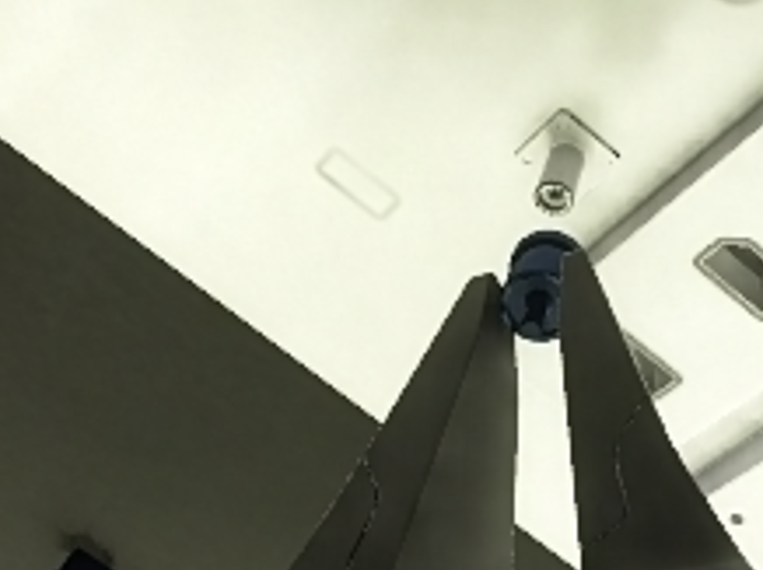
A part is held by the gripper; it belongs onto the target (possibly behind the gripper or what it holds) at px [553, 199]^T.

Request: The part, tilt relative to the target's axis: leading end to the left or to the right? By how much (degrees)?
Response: 0°
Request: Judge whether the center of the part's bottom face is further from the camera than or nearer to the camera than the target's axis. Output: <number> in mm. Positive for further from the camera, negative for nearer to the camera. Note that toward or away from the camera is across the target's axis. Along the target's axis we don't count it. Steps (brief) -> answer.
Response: Leading end at (549, 264), target at (553, 199)
Gap along the axis ≈ 17.1 mm
Pushed straight on, it lands at (565, 210)
Its miss has a component of 6.4 px further from the camera
Scale that way ≈ 4.1 px/mm
Offset = 6.4 / 4.1 = 1.6 mm
=> 1.6
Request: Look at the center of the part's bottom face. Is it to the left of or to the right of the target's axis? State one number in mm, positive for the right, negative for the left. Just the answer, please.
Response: 3.1
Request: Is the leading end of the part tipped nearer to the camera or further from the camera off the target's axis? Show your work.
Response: Leading end at (549, 264)
20 mm back along its center line: (532, 325)
If it were straight, that would be at (526, 345)
The difference has a component of 19.7 px nearer to the camera
At about 4.83 px/mm, that's 19.7 / 4.83 = 4.1 mm
Its tail end leans asin(4.1 / 20) = 12° that way, so its leading end points further from the camera
=> further
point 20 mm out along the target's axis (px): (532, 263)
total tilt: 12°
